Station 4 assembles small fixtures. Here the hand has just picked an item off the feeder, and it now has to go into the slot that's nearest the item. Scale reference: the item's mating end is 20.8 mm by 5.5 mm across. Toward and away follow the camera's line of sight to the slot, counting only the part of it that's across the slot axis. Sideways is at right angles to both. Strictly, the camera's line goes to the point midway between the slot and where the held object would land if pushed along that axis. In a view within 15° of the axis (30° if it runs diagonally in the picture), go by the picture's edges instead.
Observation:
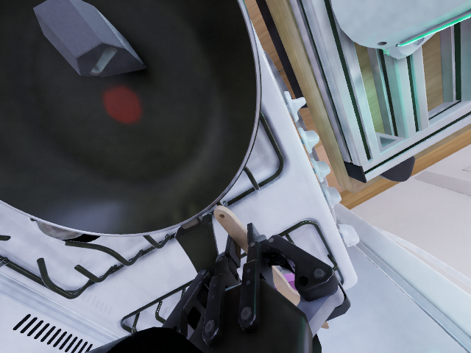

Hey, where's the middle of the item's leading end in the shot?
(217, 207)
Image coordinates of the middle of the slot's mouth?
(103, 62)
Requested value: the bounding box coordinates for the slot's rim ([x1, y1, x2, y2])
[92, 50, 114, 72]
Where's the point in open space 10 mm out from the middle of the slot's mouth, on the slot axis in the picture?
(114, 76)
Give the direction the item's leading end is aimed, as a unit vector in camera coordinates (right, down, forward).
[-0.52, -0.75, -0.40]
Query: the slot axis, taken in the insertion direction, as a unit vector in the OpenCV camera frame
[-0.53, -0.77, -0.35]
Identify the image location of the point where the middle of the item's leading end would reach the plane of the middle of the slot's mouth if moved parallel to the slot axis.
(99, 64)
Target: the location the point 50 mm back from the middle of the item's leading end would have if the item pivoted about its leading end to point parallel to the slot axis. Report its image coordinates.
(242, 238)
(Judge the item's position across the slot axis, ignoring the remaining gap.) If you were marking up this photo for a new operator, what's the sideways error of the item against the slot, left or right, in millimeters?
Left, 3 mm
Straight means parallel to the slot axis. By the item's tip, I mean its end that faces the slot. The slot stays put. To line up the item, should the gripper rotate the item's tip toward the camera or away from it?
Rotate the tip 3.3° away from the camera.
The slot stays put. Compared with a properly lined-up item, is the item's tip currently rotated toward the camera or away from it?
The tip is rotated 3.3° toward the camera.
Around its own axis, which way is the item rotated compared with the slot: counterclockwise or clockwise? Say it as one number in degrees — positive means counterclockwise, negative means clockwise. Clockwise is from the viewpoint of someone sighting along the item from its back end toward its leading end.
5.5
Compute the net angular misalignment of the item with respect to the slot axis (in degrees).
3.3°
